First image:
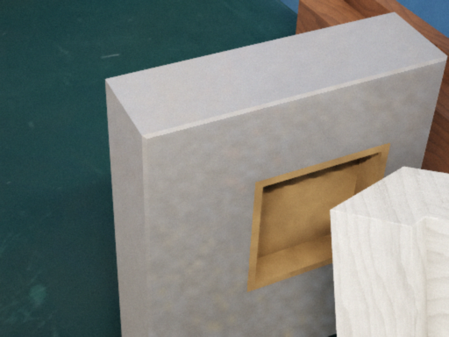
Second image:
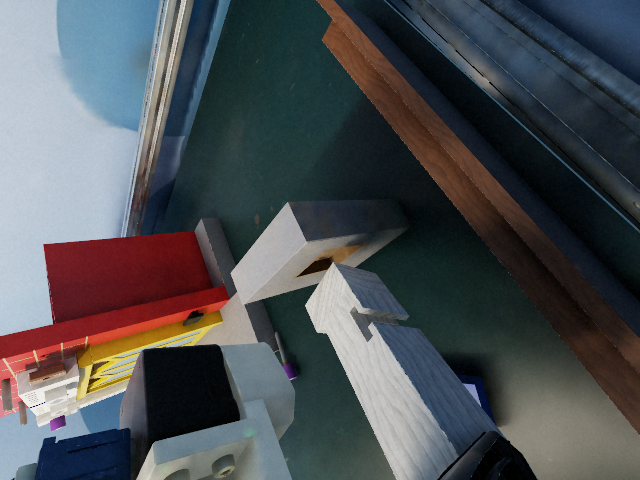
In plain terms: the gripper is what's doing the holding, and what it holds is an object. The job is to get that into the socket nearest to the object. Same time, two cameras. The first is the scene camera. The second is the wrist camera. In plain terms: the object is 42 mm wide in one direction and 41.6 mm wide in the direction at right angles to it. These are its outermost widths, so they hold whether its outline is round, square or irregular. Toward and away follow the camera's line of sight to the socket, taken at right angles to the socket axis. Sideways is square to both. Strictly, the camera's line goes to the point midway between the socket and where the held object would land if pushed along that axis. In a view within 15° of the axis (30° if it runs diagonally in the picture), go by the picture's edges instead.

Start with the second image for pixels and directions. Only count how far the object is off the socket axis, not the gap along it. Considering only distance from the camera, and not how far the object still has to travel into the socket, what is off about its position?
It is too close to the camera

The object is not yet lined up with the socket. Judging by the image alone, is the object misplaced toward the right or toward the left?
Toward the left

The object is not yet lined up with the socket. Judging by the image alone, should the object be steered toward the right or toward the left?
Toward the right

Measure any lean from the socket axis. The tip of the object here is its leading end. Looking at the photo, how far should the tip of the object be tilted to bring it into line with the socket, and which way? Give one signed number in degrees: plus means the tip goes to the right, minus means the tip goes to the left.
4°

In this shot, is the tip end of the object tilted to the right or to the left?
It's tilted to the left.

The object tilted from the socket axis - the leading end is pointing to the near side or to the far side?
far side

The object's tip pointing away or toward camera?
away

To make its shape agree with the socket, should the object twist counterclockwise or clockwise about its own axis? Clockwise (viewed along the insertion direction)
counterclockwise

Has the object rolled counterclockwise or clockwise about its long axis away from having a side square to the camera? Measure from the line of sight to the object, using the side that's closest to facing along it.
counterclockwise

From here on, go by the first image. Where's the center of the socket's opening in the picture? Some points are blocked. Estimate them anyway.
[316, 219]

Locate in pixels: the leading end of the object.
[370, 250]

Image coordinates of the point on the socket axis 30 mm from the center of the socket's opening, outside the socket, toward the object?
[366, 281]

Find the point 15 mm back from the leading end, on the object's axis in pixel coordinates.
[414, 261]

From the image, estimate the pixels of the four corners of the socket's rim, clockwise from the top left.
[262, 186], [381, 151], [363, 247], [254, 284]

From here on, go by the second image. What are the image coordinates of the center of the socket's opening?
[330, 260]

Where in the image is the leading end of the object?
[340, 289]

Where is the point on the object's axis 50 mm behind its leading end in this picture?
[373, 342]

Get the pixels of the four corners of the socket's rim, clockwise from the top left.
[295, 277], [326, 250], [364, 243], [333, 268]

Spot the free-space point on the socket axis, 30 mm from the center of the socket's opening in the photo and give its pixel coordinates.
[347, 294]

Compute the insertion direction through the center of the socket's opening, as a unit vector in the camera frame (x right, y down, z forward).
[-0.42, -0.85, 0.31]

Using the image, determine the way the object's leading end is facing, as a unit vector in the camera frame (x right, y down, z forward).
[-0.35, -0.54, 0.77]

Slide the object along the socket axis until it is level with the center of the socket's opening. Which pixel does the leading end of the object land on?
[326, 259]

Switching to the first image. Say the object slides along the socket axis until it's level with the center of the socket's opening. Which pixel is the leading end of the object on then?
[328, 200]
